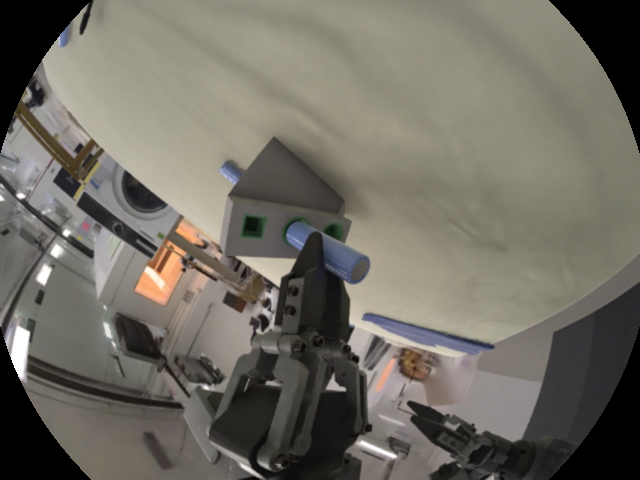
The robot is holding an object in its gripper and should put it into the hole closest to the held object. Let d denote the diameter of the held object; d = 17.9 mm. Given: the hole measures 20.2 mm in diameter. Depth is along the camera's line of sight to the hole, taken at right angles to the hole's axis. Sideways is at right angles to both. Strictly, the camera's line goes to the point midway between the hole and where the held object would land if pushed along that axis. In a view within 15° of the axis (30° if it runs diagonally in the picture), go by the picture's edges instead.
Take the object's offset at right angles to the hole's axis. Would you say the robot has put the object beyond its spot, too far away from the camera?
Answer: No

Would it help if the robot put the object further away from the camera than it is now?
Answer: Yes

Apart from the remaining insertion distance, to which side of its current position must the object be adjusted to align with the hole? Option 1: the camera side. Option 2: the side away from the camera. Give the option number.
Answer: 2

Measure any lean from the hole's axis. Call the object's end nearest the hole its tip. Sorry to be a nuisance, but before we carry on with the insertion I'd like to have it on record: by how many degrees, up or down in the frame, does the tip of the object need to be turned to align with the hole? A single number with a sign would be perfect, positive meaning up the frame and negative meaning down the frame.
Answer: +5°

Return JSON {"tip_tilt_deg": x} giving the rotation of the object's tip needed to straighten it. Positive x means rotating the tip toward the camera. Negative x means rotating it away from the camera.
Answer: {"tip_tilt_deg": -3}

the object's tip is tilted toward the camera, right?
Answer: yes

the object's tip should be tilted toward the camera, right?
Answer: no
